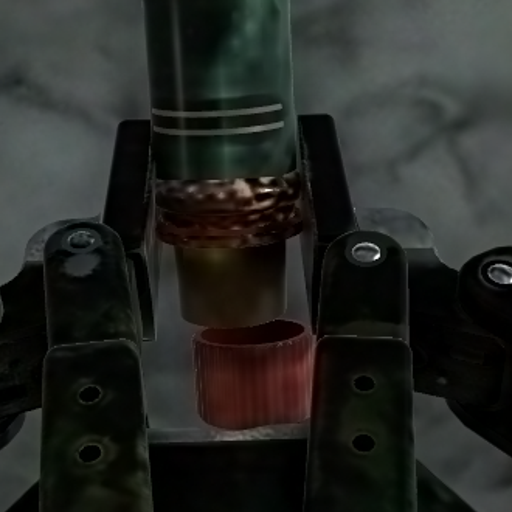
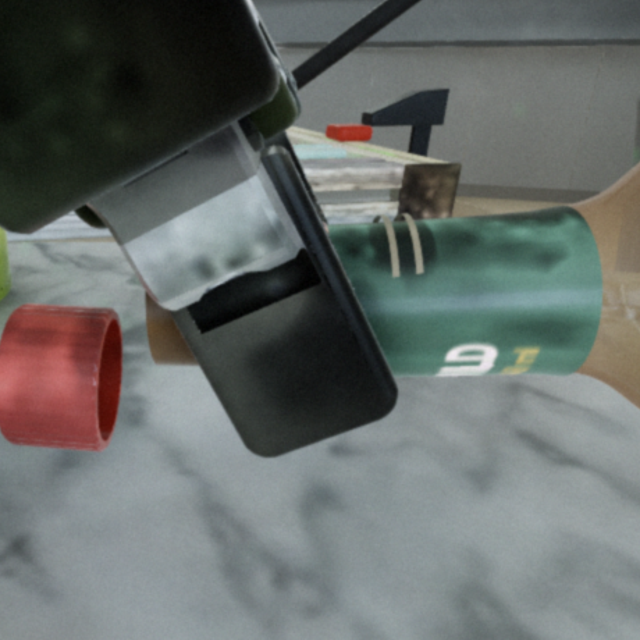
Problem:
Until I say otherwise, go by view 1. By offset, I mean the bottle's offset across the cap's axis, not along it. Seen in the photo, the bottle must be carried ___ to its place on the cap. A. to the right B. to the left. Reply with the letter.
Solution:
A

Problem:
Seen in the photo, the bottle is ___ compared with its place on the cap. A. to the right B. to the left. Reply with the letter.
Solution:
B

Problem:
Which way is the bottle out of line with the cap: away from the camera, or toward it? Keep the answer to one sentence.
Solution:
It is out of line toward the camera.

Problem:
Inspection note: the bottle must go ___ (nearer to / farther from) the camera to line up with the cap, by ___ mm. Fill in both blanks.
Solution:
Farther from, 12.0 mm

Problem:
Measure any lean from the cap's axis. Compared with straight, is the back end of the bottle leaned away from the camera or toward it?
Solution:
Toward the camera
